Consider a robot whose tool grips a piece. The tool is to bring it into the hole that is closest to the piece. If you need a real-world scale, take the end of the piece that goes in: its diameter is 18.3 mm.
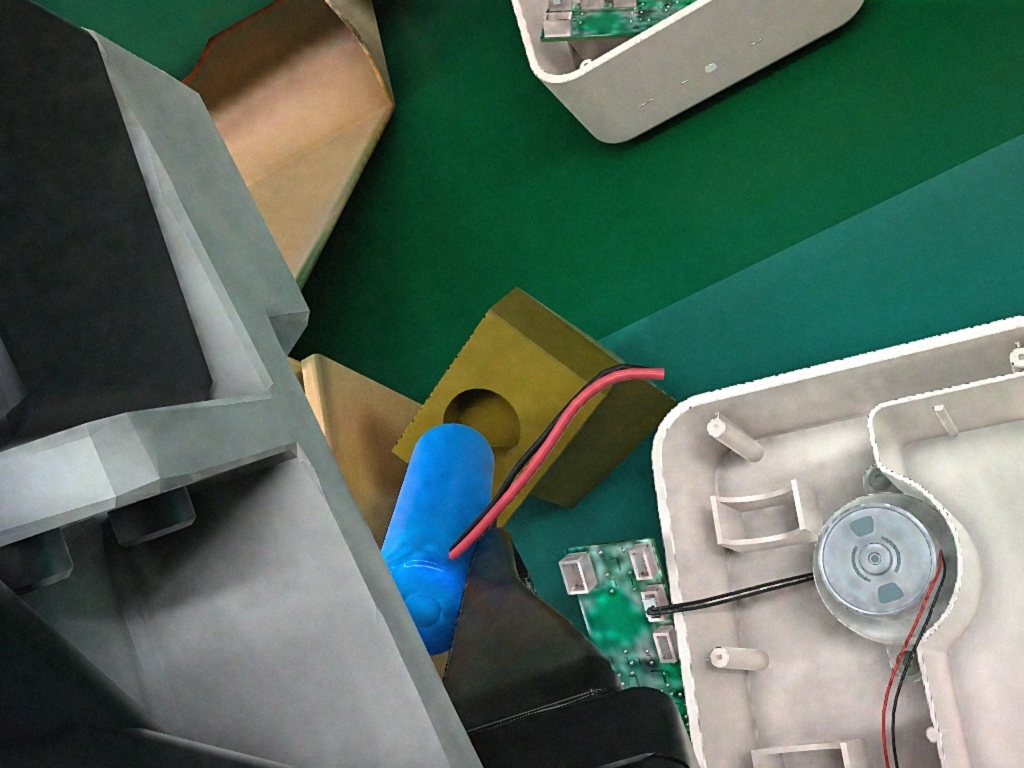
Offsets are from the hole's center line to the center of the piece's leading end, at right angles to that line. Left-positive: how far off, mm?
1.0 mm
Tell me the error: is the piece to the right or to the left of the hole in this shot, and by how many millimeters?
To the left, 1.0 millimeters
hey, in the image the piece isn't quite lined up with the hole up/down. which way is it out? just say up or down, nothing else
down
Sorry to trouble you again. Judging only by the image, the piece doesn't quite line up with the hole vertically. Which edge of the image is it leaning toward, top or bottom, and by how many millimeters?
Bottom, 1.5 mm
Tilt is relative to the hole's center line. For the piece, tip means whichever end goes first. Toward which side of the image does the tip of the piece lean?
Left
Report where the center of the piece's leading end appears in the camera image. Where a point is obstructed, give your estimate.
(453, 460)
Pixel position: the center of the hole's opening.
(481, 426)
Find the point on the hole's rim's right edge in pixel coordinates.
(520, 430)
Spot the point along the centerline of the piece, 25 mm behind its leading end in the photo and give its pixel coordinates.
(443, 507)
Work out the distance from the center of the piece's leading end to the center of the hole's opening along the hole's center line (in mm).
18.1
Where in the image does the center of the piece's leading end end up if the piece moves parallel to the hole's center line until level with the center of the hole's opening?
(477, 432)
